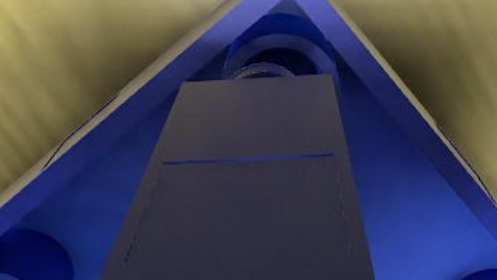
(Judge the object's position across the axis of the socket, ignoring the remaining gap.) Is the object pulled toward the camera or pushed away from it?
pulled
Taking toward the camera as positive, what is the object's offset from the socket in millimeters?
2.5 mm
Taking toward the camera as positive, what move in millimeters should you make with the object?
-2.5 mm
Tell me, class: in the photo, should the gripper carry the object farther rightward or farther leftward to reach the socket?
It should carry it farther rightward.
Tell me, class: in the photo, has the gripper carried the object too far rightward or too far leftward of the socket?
It has carried it too far leftward.
